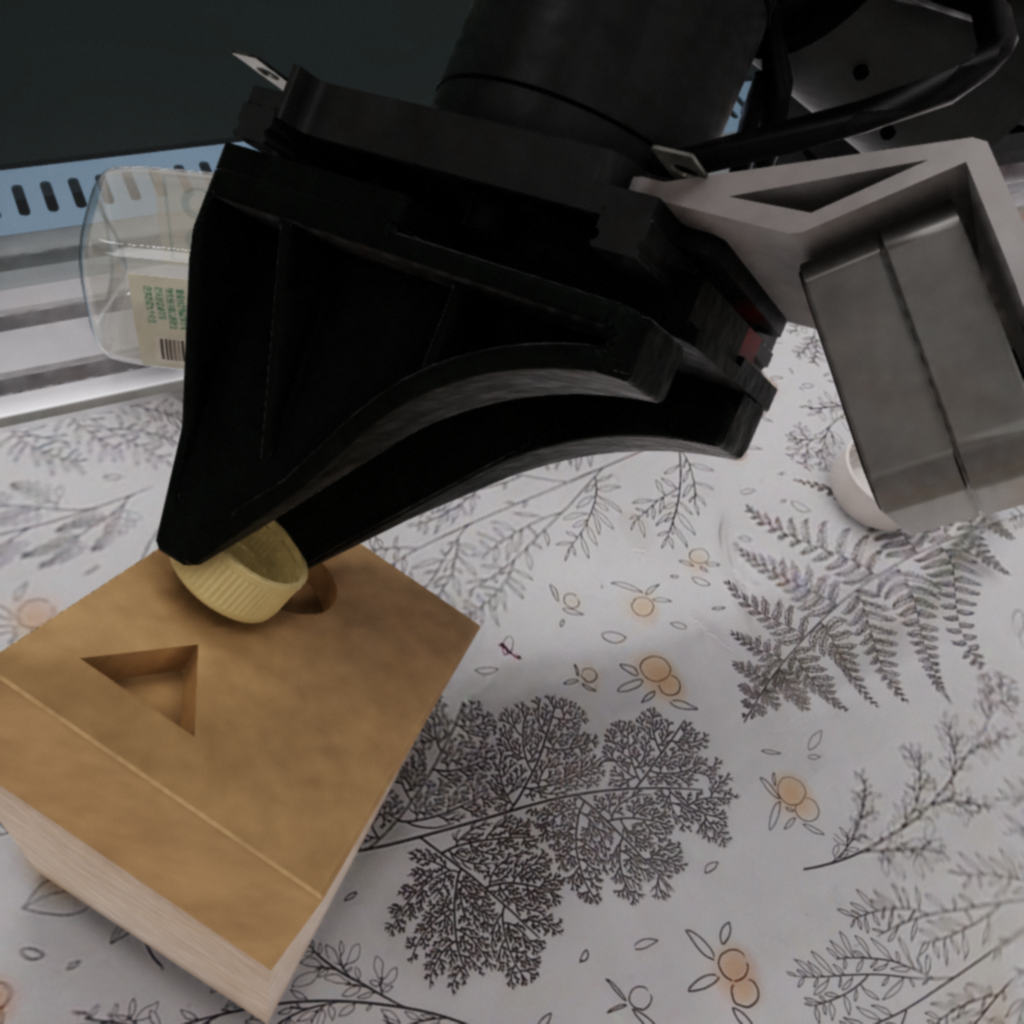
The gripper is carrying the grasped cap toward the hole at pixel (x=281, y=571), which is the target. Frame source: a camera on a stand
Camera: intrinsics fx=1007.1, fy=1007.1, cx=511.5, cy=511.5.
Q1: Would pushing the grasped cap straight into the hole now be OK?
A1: Not yet. Swing the grasped cap's tail end 11° left and 5° toward the camera, pivoting on its leading end. Move the grasped cap 12 mm right and 23 mm away from the camera. Then guide it straight in.
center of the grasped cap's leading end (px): (220, 578)
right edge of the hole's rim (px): (335, 600)
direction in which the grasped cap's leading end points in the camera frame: [-0.67, 0.69, 0.26]
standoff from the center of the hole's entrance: 5 mm
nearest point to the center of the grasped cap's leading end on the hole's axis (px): (289, 557)
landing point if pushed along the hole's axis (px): (212, 593)
